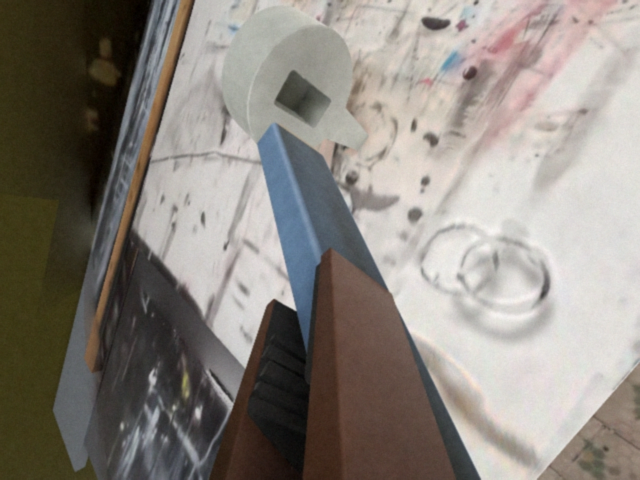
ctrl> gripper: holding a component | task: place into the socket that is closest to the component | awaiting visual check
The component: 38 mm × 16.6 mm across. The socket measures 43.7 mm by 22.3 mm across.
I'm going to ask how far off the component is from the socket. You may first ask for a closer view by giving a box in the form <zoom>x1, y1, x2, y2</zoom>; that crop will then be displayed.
<zoom>110, 30, 430, 350</zoom>
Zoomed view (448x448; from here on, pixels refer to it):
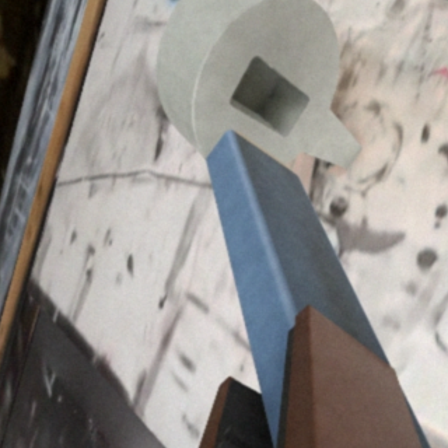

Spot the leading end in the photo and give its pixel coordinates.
[252, 163]

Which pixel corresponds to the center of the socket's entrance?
[272, 101]

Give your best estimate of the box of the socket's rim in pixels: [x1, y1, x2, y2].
[227, 53, 311, 138]

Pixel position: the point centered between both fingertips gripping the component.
[304, 380]

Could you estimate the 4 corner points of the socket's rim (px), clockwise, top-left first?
[255, 53], [311, 98], [286, 138], [227, 103]

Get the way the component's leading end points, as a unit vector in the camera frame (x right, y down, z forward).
[-0.27, -0.75, 0.61]

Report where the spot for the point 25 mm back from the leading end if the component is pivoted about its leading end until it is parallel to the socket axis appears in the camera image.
[289, 198]

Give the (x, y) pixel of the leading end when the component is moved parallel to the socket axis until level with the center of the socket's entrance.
[217, 130]

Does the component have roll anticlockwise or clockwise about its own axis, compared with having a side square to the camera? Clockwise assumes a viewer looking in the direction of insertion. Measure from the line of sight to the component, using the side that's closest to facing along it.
anticlockwise

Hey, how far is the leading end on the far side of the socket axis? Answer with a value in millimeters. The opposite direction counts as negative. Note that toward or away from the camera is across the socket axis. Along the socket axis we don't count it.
-16

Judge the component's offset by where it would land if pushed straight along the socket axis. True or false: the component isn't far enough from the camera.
True

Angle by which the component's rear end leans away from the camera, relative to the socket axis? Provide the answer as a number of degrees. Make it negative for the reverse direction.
-20

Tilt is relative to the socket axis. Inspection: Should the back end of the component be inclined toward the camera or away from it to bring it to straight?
The back end should be inclined 20° away from the camera.

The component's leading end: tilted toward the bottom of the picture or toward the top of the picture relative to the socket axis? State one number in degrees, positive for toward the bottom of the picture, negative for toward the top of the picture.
-12

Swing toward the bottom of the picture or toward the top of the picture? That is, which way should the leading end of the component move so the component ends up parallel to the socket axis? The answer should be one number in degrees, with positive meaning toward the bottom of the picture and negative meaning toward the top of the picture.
12
